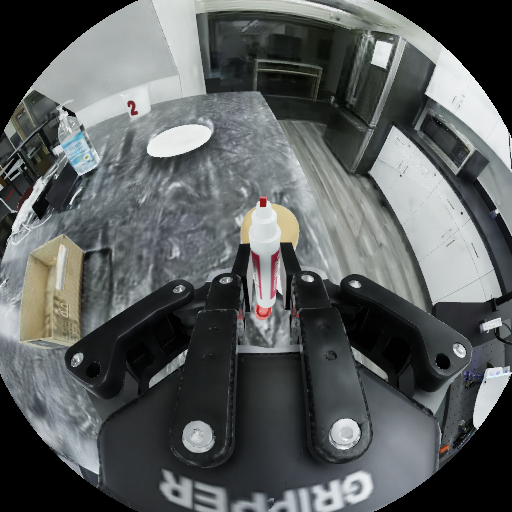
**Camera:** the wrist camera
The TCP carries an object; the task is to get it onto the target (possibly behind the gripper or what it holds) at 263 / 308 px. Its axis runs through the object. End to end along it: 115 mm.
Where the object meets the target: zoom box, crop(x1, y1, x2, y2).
crop(220, 250, 320, 350)
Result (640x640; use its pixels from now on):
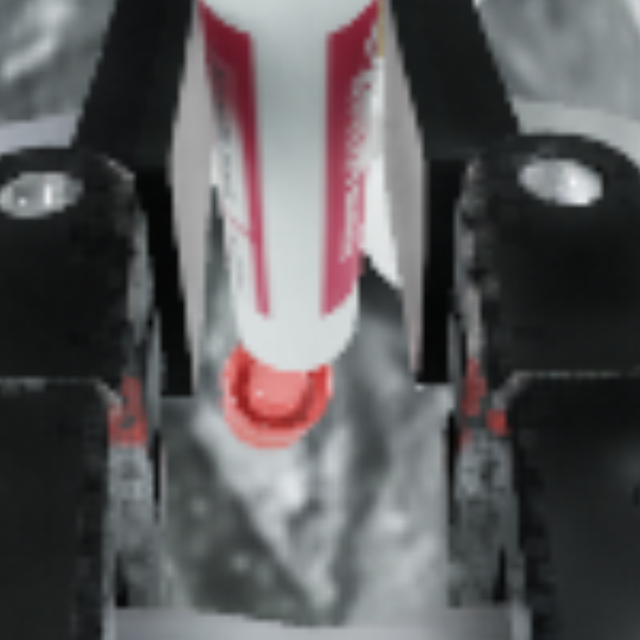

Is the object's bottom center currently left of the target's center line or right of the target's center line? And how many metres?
0.000 m

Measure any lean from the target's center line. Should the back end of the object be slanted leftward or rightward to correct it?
It should be slanted rightward.

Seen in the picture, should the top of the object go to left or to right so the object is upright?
right

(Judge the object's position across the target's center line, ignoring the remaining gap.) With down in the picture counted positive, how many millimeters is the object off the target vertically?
-2 mm

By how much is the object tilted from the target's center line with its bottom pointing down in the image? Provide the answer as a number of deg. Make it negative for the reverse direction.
+8

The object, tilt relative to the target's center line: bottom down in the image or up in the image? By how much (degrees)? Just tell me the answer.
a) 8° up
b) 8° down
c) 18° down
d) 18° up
b
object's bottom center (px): (295, 318)
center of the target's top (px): (279, 376)
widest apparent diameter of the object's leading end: 117 px
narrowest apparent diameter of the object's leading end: 107 px
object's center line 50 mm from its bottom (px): (292, 142)
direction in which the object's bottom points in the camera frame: [0.05, 0.58, 0.81]

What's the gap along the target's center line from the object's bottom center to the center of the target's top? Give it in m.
Unclear from nearly end-on: roughly 0.012 to 0.034 m. A look from the side would settle it.
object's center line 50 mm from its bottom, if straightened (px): (337, 200)
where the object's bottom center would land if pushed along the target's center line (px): (280, 363)
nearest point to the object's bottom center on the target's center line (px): (295, 333)
